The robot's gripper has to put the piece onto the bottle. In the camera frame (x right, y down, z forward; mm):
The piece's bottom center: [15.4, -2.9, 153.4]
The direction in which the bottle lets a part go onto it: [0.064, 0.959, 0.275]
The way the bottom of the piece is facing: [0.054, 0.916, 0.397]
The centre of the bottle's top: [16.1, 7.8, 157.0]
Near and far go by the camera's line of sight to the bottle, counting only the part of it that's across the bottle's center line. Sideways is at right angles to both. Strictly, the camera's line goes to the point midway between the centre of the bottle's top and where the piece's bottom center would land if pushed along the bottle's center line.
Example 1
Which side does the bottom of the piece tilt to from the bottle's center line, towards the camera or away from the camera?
Away
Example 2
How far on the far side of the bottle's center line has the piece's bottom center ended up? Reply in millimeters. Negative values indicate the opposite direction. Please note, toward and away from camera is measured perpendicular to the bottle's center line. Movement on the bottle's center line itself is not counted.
-0.5
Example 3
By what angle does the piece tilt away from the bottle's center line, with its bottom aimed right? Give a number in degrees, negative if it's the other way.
-1
